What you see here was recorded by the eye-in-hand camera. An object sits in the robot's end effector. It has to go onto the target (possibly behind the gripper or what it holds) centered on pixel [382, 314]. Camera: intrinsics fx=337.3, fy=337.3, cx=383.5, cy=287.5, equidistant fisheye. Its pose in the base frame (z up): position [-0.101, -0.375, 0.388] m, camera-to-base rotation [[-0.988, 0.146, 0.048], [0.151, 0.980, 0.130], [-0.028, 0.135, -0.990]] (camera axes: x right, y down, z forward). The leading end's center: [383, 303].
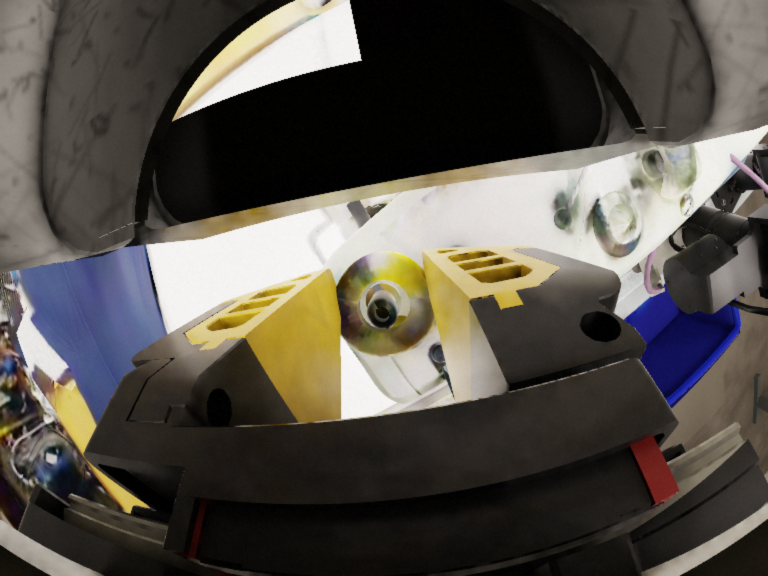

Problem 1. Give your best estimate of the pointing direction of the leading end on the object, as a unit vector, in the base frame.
[-0.03, -0.02, -1.00]
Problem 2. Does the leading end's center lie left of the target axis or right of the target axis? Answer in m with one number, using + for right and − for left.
0.001
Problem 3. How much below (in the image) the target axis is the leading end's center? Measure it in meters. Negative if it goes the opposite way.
-0.004
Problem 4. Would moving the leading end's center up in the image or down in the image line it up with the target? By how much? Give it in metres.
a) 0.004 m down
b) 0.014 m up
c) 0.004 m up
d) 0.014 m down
a
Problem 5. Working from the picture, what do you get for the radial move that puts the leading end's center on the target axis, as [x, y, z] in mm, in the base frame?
[1.2, 4.2, 0.0]
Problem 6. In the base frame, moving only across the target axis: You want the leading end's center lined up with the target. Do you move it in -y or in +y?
+y
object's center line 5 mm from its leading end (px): [382, 306]
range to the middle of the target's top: 12.1 cm
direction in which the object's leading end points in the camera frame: [0.05, -0.16, 0.99]
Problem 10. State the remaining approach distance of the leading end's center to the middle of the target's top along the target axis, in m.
Unclear when looking along the axis: roughly 0.000 to 0.007 m. A look from the side would settle it.
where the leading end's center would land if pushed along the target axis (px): [383, 302]
